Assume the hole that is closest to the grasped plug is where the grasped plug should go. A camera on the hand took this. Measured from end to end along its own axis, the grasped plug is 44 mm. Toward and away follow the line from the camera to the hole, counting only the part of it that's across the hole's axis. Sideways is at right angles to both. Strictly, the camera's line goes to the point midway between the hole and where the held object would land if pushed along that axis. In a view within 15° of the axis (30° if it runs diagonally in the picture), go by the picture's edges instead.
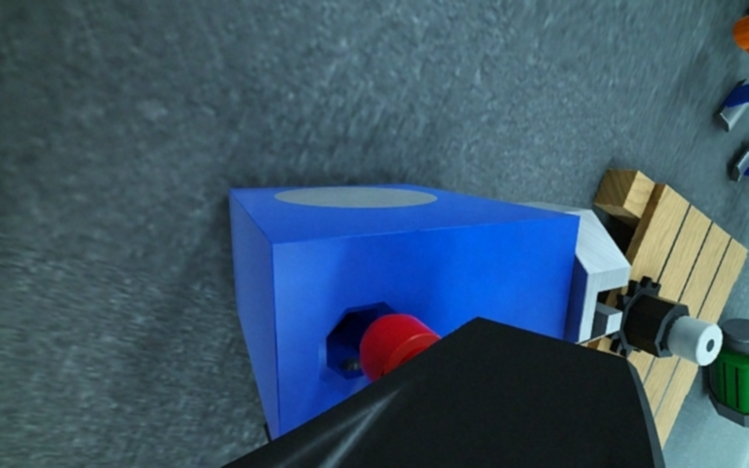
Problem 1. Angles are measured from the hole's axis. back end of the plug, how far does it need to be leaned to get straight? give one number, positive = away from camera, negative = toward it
-6°

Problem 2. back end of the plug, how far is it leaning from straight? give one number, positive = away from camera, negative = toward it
+6°

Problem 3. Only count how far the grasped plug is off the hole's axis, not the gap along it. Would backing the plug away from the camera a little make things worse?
No

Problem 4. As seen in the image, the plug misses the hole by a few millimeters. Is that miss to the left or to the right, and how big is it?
To the right, 4.5 mm

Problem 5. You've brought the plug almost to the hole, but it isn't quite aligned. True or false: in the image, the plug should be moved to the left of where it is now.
True
